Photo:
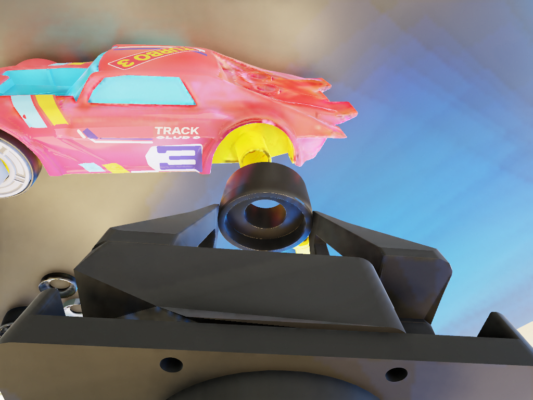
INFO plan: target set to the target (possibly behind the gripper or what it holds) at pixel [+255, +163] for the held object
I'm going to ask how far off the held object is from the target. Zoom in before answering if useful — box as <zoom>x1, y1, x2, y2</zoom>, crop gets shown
<zoom>220, 100, 340, 220</zoom>
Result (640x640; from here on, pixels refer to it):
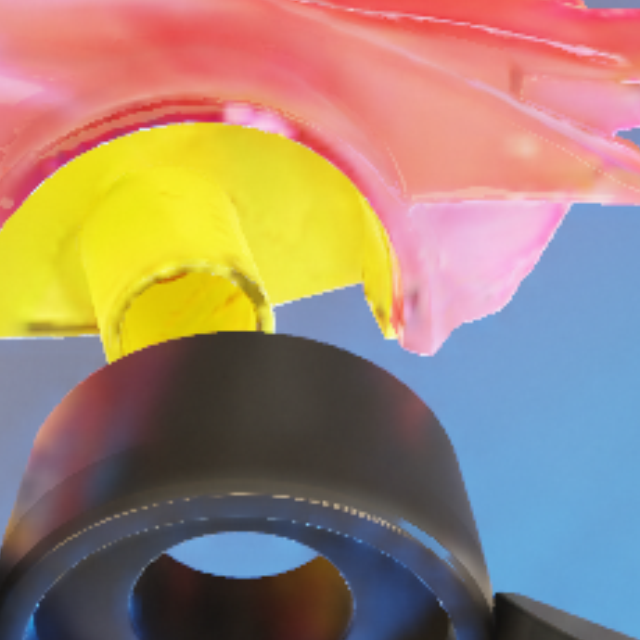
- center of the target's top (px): (190, 336)
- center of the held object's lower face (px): (243, 501)
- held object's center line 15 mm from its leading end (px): (241, 610)
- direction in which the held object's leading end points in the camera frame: [0.01, -0.70, 0.71]
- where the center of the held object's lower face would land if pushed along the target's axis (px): (191, 336)

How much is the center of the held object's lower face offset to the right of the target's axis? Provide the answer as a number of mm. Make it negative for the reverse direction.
+0.1

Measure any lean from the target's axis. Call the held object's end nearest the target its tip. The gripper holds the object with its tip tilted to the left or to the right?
The tip is tilted to the right.

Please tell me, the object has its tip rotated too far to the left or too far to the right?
Too far to the right.

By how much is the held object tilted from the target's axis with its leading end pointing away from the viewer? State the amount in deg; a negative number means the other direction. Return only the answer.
-3

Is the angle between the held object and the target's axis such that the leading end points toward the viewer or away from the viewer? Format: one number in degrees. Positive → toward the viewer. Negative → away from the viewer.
+3
